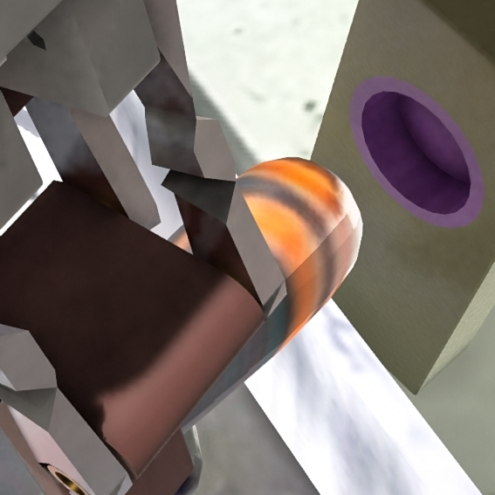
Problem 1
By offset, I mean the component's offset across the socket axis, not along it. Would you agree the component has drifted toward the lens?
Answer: Yes

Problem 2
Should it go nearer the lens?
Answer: No

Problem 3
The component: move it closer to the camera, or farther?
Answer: Farther

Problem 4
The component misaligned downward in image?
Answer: No

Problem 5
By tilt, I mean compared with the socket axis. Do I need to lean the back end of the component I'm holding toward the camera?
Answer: No.

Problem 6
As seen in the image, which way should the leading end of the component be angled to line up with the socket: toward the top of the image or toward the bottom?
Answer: bottom
